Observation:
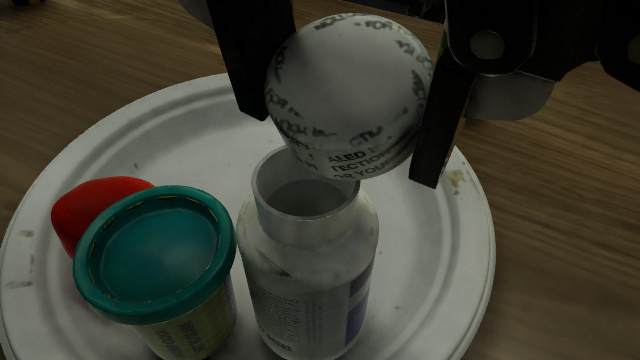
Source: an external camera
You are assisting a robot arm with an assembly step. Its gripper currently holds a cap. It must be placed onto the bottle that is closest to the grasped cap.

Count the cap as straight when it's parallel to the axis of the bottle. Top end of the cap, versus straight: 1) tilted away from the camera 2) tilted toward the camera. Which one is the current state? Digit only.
2
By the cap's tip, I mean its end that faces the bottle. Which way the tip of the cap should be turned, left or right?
It should be turned to the left.
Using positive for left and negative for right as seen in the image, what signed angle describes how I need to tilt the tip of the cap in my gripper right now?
8°
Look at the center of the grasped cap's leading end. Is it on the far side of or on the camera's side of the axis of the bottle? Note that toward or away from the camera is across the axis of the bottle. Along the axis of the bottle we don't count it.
far side
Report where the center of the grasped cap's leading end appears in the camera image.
(353, 116)
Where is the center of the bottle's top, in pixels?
(306, 177)
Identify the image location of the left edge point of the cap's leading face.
(282, 119)
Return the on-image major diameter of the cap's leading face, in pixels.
145
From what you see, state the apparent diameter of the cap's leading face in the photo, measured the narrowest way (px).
124
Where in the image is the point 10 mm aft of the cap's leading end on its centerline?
(350, 94)
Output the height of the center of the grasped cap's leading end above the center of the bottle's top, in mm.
17
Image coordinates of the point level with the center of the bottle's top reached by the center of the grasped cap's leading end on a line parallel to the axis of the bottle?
(349, 162)
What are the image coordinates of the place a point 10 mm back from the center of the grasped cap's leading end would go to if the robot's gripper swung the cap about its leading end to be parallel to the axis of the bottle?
(355, 84)
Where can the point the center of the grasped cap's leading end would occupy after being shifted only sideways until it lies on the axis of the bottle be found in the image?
(304, 130)
